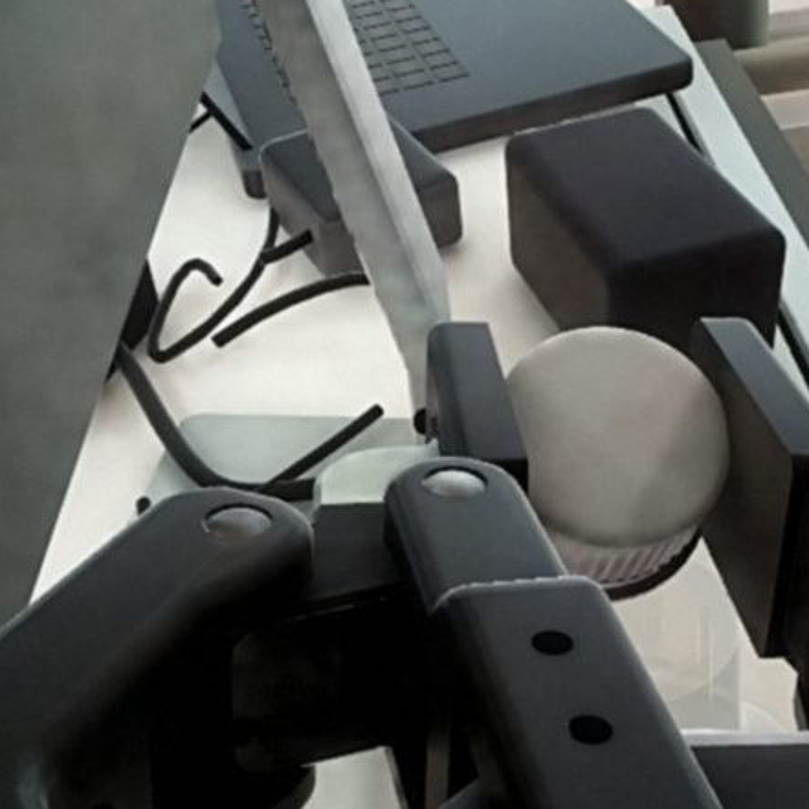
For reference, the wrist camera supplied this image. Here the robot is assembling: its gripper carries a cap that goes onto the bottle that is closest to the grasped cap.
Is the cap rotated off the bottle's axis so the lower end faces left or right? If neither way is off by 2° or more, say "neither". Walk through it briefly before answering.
Lower end at [587, 490]
10 mm back along its center line: [602, 454]
If it were straight, that would be at [581, 419]
The difference has a component of 18.6 px right
At about 9.2 px/mm, that's 18.6 / 9.2 = 2.0 mm
Its top leans asin(2.0 / 10) = 12° that way, so its lower end points left
Final answer: Left
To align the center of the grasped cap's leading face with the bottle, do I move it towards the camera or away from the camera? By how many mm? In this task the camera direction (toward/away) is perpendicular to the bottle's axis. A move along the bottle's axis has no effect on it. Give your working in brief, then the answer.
Lower end at [587, 490], bottle at [623, 626]
Gap along the axis ≈ 18.1 mm
Pushed straight on, it lands at [595, 607]
Its miss has a component of 20.2 px away from the camera
Scale that way ≈ 5.79 px/mm
Offset = 20.2 / 5.79 = 3.5 mm
Final answer: 3.5 mm towards
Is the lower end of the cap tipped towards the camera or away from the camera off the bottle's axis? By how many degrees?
29° away
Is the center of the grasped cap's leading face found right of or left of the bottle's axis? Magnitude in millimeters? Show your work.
Lower end at [587, 490], bottle at [623, 626]
Gap along the axis ≈ 18.1 mm
Pushed straight on, it lands at [595, 607]
Its miss has a component of 27.0 px left
Scale that way ≈ 8.39 px/mm
Offset = 27.0 / 8.39 = 3.2 mm
Final answer: 3.2 mm left
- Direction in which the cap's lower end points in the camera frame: [-0.08, 0.44, 0.90]
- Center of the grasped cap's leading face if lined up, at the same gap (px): [616, 507]
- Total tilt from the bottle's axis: 31°
